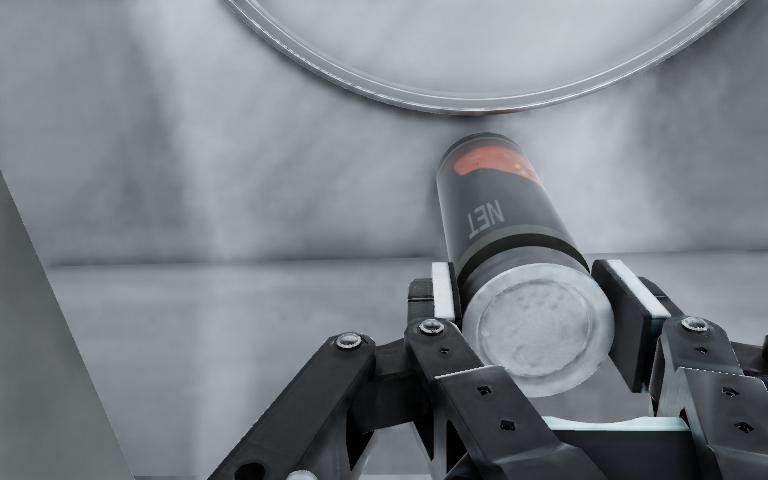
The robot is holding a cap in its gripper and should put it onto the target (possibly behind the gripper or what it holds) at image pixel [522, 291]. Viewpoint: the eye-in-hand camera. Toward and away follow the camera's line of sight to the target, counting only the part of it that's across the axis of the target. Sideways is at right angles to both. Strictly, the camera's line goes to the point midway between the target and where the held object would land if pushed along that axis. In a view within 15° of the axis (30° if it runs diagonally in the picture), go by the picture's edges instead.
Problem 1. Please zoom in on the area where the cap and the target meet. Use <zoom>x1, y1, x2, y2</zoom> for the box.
<zoom>370, 180, 630, 440</zoom>
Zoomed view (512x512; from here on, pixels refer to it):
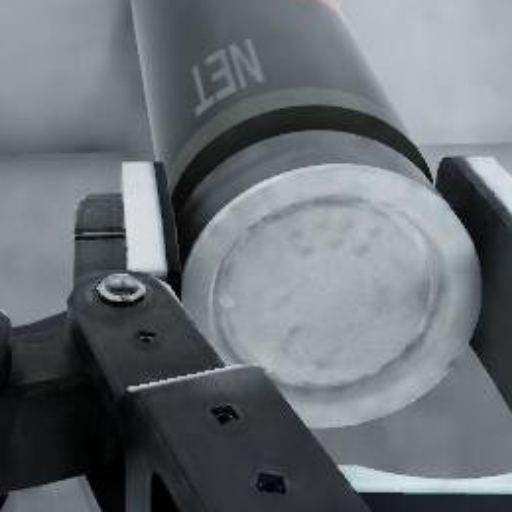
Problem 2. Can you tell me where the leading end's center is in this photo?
x=308, y=259
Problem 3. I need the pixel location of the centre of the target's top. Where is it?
x=300, y=219
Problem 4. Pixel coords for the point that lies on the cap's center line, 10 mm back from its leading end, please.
x=323, y=294
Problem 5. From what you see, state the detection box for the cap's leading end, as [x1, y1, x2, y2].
[170, 131, 450, 375]
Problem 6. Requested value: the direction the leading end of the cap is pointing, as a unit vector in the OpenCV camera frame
[0.04, -0.36, 0.93]
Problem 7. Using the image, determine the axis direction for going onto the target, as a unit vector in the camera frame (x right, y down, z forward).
[0.03, -0.51, 0.86]
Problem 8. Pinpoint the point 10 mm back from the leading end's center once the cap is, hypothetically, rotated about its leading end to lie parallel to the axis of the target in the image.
x=323, y=303
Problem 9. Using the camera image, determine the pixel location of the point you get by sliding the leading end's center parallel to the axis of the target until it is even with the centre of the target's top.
x=297, y=222
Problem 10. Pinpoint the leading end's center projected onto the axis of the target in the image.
x=312, y=256
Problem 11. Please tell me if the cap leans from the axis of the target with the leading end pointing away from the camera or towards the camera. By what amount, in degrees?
9° away
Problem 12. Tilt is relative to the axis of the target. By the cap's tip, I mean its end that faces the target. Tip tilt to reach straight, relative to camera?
9° toward the camera.
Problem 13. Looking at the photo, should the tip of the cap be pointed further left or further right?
It should be pointed further right.
